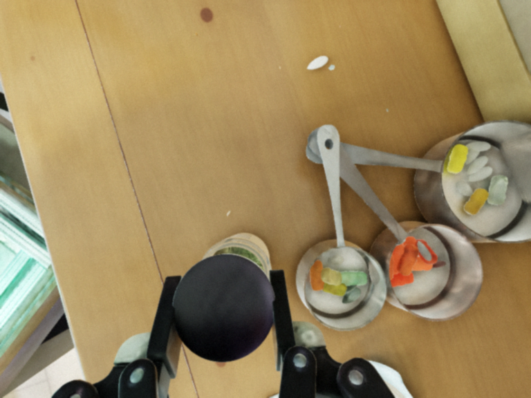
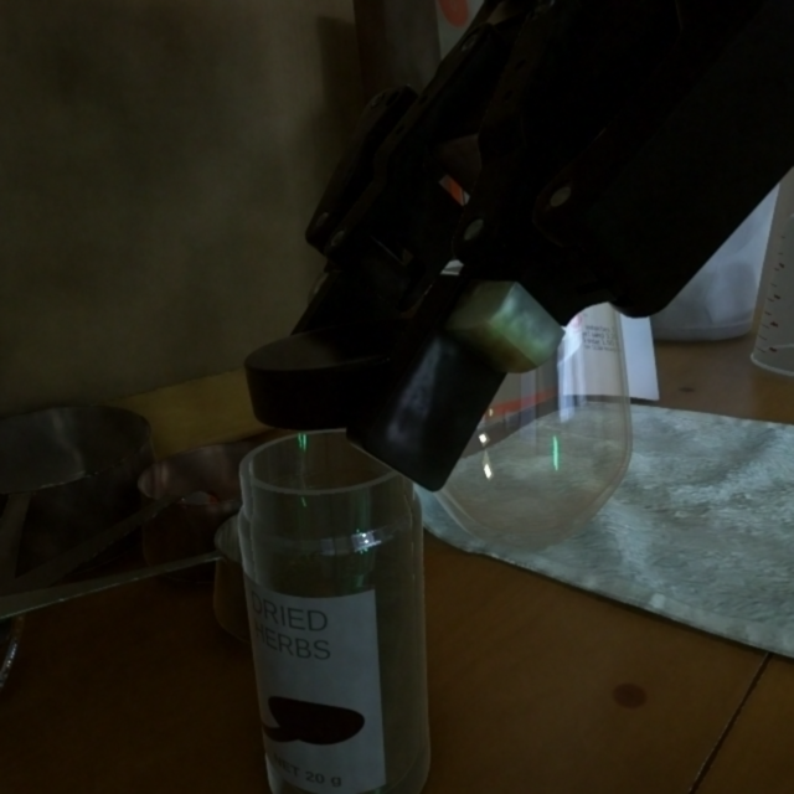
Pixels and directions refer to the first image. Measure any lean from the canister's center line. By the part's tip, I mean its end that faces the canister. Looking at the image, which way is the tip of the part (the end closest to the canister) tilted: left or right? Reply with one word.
left
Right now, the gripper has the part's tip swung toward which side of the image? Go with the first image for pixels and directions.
Left
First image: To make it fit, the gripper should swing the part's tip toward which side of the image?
Right
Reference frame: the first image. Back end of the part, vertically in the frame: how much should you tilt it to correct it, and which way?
6°, down
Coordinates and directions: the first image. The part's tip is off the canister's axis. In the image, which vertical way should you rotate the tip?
Up
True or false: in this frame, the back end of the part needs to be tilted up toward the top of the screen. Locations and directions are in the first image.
False
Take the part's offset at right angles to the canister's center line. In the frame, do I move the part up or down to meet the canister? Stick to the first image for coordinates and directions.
up
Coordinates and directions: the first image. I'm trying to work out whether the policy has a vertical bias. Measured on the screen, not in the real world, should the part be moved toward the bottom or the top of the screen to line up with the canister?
Top
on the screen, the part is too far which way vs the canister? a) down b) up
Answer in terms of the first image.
a
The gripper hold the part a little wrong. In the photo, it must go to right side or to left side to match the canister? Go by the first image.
Right side
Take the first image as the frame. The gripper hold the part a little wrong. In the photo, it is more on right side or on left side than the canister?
Left side
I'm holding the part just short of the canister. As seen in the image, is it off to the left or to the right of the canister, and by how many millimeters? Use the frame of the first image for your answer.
To the left, 1.2 mm
